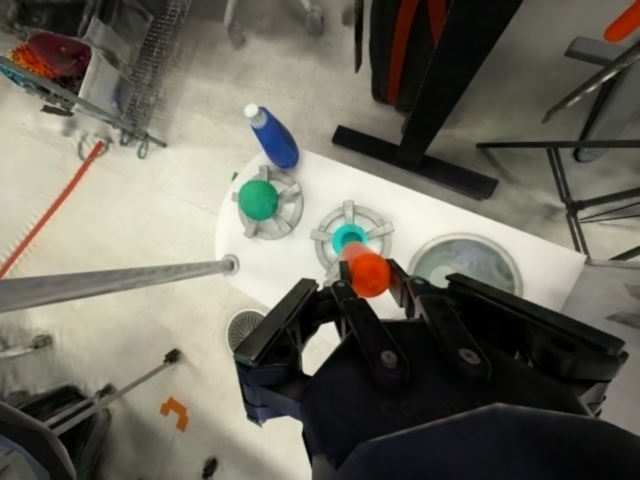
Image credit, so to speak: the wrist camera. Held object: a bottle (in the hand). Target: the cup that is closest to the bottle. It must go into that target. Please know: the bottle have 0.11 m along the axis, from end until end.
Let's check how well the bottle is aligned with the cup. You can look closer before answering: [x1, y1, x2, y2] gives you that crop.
[290, 210, 410, 330]
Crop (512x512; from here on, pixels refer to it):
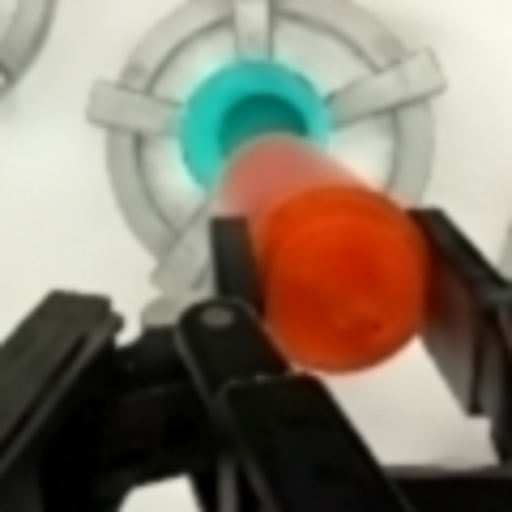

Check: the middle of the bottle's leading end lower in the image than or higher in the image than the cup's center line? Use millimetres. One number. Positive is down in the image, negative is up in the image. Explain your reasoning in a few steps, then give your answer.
Leading end at (277, 193), cup at (253, 134)
Gap along the axis ≈ 33.2 mm
Pushed straight in, it lands at (280, 189)
Its miss has a component of 55.3 px down in the image
Scale that way ≈ 3.13 px/mm
Offset = 55.3 / 3.13 = 17.7 mm
Answer: +17.7

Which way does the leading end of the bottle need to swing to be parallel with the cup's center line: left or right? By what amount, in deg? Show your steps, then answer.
Leading end at (277, 193)
50 mm back along its center line: (300, 248)
If it were straight, that would be at (271, 203)
The difference has a component of 28.6 px right
At about 4.59 px/mm, that's 28.6 / 4.59 = 6.2 mm
Its rear end leans asin(6.2 / 50) = 7° that way, so its leading end points left
Answer: right, 7 deg

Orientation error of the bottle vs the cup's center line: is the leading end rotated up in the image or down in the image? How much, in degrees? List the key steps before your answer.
Leading end at (277, 193)
50 mm back along its center line: (300, 248)
If it were straight, that would be at (271, 203)
The difference has a component of 45.6 px down in the image
At about 4.53 px/mm, that's 45.6 / 4.53 = 10.1 mm
Its rear end leans asin(10.1 / 50) = 12° that way, so its leading end points up in the image
Answer: up, 12 deg

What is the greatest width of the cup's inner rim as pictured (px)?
144 px

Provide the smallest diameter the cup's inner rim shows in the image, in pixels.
141 px

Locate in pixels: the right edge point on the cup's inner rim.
(327, 133)

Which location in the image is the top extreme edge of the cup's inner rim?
(253, 62)

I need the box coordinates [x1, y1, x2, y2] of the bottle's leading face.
[215, 132, 341, 253]

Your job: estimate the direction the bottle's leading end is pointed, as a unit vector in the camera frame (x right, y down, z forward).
[0.07, -0.17, 0.98]

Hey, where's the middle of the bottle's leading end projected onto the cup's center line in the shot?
(247, 131)
